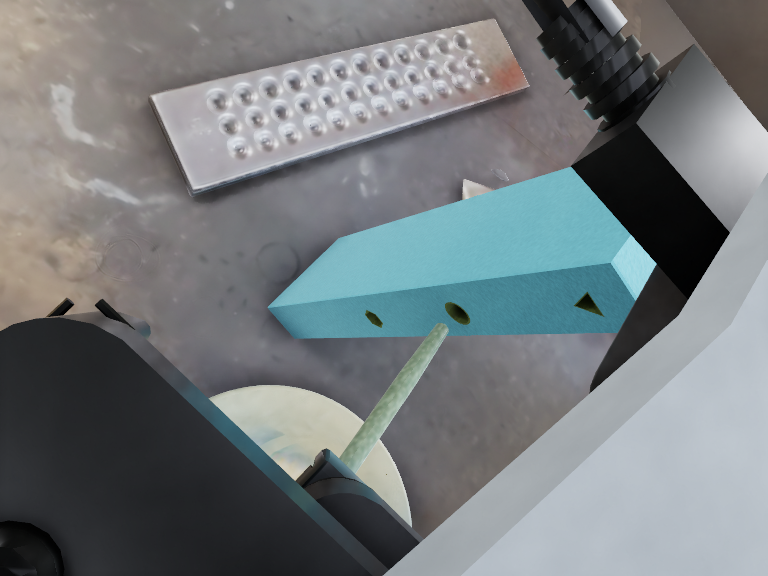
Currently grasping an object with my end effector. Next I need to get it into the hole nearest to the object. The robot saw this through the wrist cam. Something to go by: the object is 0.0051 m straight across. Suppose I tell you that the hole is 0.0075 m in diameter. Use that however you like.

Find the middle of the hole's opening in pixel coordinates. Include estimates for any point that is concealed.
[457, 313]

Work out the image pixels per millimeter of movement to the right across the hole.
3.6

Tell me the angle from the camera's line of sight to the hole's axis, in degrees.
62 degrees

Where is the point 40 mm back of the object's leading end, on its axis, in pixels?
[371, 430]

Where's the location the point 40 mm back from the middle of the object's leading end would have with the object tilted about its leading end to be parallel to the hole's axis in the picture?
[351, 434]

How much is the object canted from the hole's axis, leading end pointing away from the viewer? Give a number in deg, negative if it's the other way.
14

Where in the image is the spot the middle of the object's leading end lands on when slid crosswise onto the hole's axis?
[446, 326]

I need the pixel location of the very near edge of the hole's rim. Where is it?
[461, 308]

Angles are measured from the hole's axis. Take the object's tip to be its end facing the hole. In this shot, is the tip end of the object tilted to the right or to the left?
It's tilted to the left.

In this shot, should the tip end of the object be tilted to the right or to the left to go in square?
It should be tilted to the right.

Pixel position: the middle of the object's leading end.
[443, 326]

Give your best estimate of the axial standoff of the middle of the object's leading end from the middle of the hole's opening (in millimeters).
5 mm

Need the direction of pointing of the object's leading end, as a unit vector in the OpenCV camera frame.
[0.49, -0.59, 0.64]
